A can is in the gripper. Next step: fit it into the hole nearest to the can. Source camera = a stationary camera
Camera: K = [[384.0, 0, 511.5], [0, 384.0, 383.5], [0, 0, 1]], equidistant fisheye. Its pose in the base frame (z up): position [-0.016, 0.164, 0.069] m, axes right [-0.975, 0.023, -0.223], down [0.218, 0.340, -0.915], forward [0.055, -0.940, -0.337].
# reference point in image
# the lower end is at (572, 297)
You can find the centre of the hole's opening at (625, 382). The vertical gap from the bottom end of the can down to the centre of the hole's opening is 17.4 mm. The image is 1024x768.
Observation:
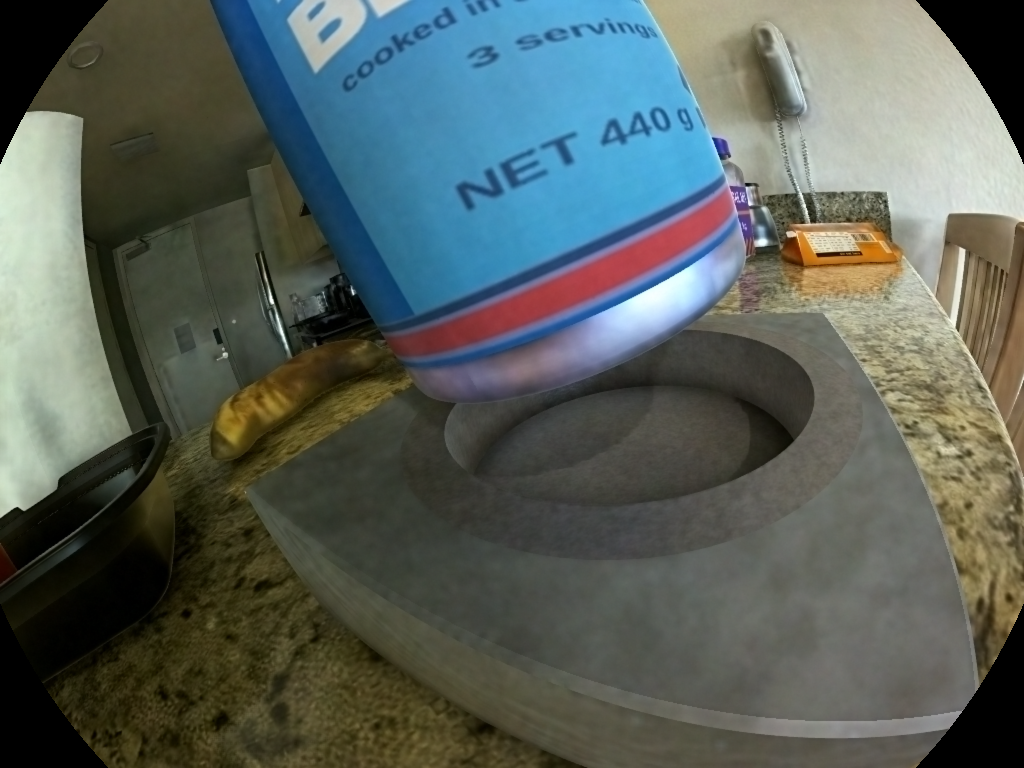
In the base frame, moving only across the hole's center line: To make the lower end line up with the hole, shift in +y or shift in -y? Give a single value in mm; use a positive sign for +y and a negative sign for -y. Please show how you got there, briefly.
Move right ≈ 7.9 mm, along [-0.98, 0.20, 0.00]
Move away from the camera ≈ -7.1 mm, along [-0.20, -0.98, 0.00]
y: 7.9 × 0.2 + -7.1 × -0.98 = 8.5 mm
Answer: 8.5

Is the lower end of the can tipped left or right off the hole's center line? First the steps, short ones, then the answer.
Lower end at (572, 297)
50 mm back along its center line: (462, 80)
If it were straight, that would be at (518, 72)
The difference has a component of 51.7 px left
At about 5.02 px/mm, that's 51.7 / 5.02 = 10.3 mm
Its tail end leans asin(10.3 / 50) = 12° that way, so its lower end points right
Answer: Right

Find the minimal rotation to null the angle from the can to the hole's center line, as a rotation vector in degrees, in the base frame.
[6, -13, 0]

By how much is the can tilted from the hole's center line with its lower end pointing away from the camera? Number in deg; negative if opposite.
9

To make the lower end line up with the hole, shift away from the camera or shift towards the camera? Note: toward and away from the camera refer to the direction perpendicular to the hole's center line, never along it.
Towards

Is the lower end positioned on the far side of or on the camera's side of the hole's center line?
Far side

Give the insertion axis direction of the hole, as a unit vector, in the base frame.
[0.00, 0.00, -1.00]

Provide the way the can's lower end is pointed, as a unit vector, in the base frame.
[-0.23, -0.11, -0.97]

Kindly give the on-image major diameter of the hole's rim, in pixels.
371

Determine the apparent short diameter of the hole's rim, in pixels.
169

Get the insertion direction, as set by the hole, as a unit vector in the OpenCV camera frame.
[0.22, 0.91, 0.34]

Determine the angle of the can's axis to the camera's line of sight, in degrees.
73

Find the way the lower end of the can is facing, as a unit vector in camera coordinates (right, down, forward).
[0.44, 0.80, 0.41]

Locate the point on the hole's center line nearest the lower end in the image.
(613, 297)

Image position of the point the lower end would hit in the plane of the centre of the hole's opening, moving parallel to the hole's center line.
(587, 375)
